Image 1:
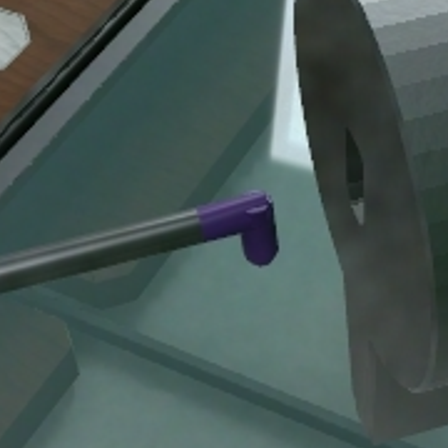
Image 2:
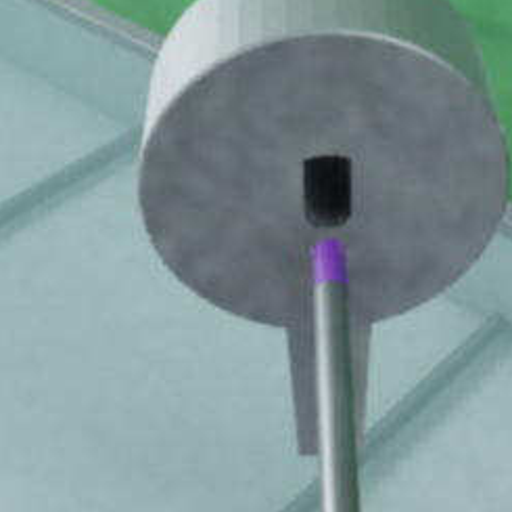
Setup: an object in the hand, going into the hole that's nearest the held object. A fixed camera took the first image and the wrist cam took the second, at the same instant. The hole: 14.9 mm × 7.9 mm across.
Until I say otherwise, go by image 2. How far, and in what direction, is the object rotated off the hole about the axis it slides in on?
5.3 degrees counterclockwise
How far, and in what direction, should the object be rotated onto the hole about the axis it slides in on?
5.3 degrees clockwise
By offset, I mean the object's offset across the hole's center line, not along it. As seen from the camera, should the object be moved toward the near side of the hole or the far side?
near
